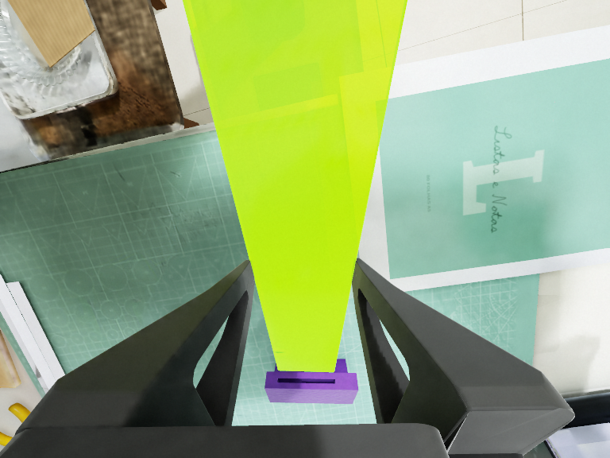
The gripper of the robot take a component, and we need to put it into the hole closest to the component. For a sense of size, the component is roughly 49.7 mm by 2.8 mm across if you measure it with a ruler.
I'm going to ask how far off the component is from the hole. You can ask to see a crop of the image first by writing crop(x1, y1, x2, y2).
crop(210, 230, 380, 400)
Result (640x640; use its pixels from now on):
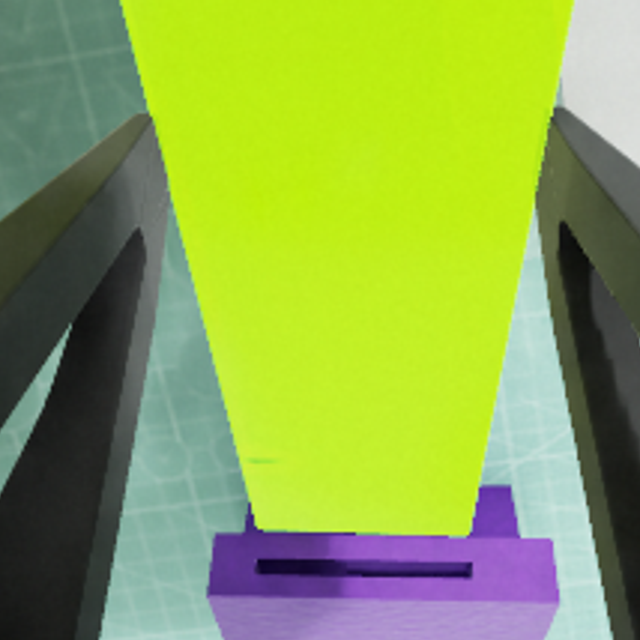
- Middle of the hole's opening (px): (364,568)
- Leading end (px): (363,526)
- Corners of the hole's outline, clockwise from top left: (256,558), (472,562), (473,578), (254,574)
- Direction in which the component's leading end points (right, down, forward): [0.01, 0.74, 0.67]
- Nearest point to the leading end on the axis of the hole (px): (363,562)
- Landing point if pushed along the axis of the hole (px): (363,532)

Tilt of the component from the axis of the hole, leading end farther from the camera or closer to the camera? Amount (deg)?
0.8° farther

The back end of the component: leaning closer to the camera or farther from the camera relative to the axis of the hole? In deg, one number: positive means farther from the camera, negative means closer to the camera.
-0.8

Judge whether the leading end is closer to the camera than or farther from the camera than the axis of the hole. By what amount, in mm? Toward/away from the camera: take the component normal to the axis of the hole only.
7 mm farther

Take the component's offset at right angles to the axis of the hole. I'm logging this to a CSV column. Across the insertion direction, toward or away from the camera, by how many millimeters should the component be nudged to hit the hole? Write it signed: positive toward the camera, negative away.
7
